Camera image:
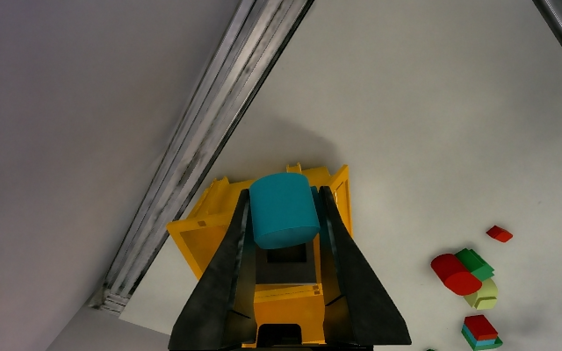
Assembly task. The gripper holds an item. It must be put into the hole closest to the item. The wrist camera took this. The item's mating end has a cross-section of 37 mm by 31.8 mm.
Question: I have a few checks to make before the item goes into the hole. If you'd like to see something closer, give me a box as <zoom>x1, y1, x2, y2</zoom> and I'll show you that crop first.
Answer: <zoom>220, 160, 370, 310</zoom>
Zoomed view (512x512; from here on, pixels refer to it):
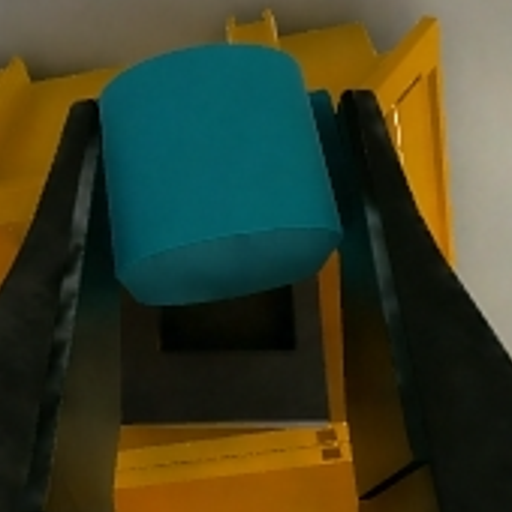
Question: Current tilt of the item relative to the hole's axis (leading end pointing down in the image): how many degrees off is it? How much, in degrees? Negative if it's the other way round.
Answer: -4.6
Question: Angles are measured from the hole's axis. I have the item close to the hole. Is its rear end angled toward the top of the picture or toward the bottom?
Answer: Bottom
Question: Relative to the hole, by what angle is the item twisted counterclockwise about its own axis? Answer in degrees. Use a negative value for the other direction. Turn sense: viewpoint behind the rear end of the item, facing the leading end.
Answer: 8.8
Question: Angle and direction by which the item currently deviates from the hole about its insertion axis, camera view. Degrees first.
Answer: 8.8° counterclockwise
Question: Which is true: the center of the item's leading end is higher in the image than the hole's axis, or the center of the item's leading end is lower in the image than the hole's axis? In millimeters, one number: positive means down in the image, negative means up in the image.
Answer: 1.8
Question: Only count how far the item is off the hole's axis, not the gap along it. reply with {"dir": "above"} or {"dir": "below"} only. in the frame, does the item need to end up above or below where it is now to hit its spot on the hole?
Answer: {"dir": "above"}
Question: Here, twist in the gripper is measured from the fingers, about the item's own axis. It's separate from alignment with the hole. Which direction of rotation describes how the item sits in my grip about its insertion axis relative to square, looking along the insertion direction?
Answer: Counterclockwise
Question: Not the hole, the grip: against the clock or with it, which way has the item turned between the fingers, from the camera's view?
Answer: against
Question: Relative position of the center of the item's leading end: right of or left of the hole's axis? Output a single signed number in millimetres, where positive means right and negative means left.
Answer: -0.1
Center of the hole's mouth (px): (224, 287)
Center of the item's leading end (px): (218, 228)
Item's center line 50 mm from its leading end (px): (214, 162)
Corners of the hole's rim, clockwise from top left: (159, 231), (288, 228), (296, 349), (156, 351)
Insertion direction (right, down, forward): [0.04, 0.52, 0.85]
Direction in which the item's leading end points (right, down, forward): [0.03, 0.45, 0.89]
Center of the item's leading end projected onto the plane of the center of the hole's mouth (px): (224, 293)
